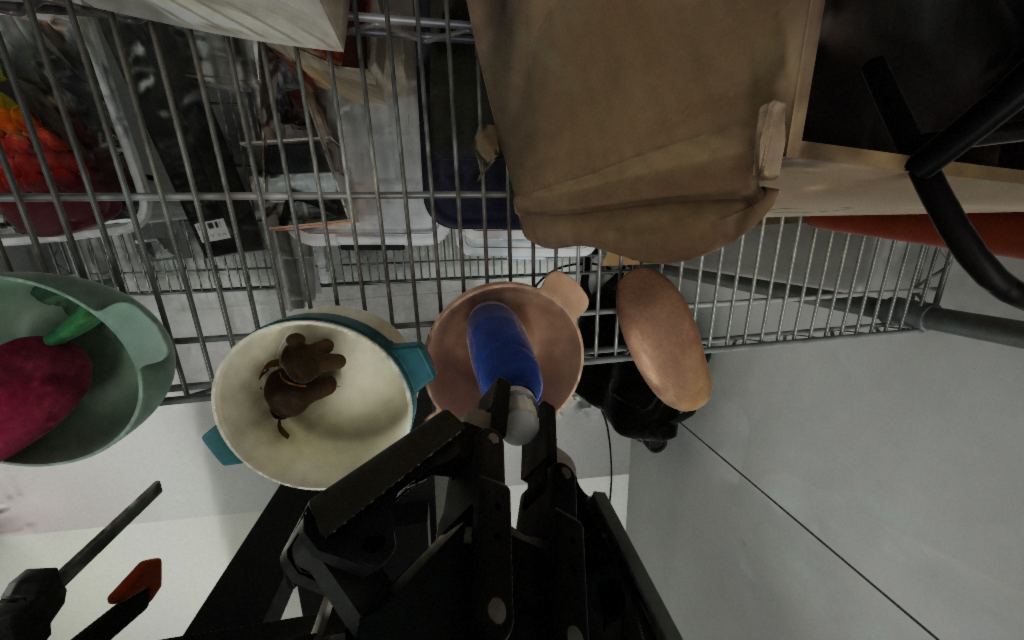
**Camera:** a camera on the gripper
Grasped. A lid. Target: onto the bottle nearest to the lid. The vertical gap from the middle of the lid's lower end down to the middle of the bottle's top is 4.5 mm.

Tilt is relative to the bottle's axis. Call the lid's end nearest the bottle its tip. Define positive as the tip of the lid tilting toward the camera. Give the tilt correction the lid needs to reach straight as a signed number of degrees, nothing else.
6

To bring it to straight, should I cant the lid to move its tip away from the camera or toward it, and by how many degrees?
Tip toward the camera, 6°

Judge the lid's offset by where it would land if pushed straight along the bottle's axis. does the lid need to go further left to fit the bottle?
no

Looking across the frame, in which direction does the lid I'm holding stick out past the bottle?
To the left.

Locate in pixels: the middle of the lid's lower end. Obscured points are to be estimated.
(514, 406)

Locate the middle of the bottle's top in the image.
(519, 400)

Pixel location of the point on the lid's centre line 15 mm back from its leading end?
(517, 418)

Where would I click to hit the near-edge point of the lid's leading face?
(506, 386)

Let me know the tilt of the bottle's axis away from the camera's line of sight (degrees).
30

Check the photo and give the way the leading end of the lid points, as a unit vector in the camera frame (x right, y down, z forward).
[-0.11, -0.17, 0.98]

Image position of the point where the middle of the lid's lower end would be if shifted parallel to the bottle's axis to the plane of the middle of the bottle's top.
(512, 402)

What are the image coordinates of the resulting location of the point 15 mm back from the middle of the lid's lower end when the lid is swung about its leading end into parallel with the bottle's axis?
(519, 421)

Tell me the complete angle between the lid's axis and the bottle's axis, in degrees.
7
